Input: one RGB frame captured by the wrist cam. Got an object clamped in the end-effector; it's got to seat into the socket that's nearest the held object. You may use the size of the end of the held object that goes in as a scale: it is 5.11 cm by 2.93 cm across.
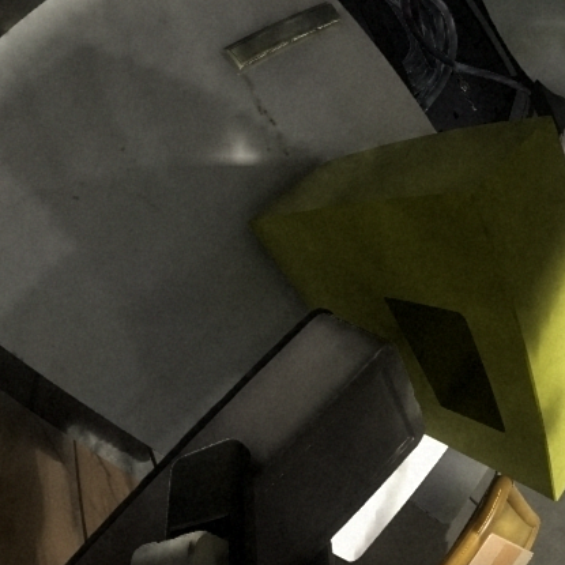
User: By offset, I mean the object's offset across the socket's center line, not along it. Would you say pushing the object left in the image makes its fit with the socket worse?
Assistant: Yes
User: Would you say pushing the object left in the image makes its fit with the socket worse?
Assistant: Yes
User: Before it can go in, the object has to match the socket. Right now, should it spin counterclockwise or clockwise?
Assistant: counterclockwise
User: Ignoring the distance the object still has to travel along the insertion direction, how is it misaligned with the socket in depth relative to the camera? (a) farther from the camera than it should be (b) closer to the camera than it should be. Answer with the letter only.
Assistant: a
